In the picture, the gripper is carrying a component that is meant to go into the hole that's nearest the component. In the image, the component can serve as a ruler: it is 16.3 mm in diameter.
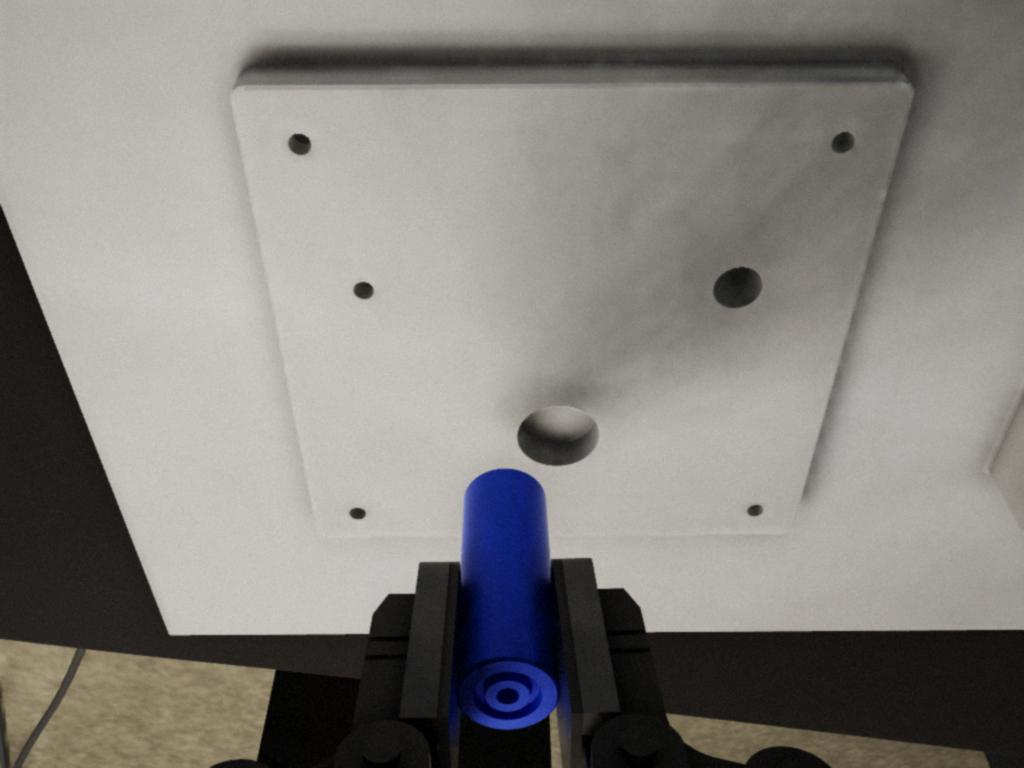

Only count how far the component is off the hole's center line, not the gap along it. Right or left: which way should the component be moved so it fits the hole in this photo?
right

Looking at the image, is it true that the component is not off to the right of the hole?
Yes

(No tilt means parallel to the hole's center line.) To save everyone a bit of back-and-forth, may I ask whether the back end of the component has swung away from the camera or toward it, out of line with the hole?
Toward

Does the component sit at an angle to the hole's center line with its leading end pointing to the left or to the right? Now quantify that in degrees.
1 deg left

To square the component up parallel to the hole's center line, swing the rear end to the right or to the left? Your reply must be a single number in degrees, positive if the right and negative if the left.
-1
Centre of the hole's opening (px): (558, 436)
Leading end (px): (504, 500)
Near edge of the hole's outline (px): (558, 406)
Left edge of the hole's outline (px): (517, 438)
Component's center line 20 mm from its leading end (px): (505, 569)
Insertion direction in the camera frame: [-0.01, -0.65, 0.76]
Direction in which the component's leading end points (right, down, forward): [-0.02, -0.52, 0.86]
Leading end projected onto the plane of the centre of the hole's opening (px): (504, 438)
